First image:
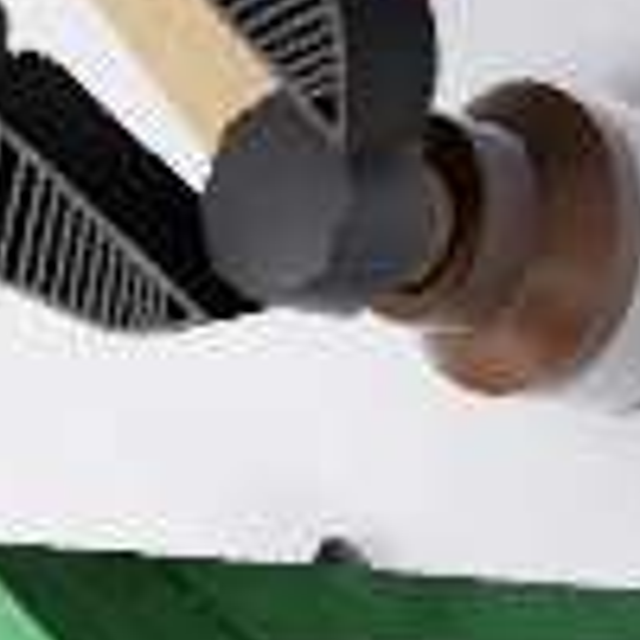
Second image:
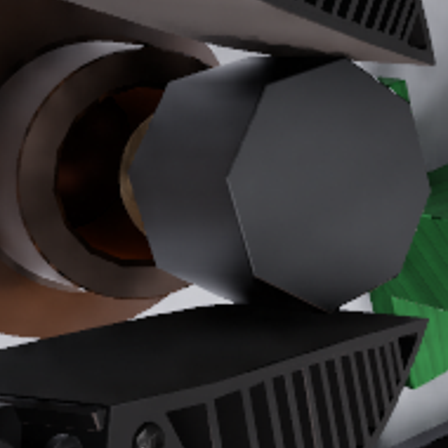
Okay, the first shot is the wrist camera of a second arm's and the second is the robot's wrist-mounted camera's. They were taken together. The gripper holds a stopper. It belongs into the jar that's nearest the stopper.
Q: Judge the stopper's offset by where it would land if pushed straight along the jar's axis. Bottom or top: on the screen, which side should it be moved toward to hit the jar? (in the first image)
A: top

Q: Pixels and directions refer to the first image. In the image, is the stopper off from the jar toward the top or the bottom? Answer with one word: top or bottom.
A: bottom

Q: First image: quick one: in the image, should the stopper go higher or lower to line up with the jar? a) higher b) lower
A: a

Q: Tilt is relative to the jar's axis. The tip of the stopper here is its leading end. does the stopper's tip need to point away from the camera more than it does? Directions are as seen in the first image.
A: no

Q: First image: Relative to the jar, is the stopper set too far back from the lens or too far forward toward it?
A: Too far forward toward the lens, 2.8 mm.

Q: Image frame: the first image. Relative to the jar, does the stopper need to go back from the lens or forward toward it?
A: Back from the lens, 2.8 mm.

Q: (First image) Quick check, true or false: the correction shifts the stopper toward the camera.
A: False
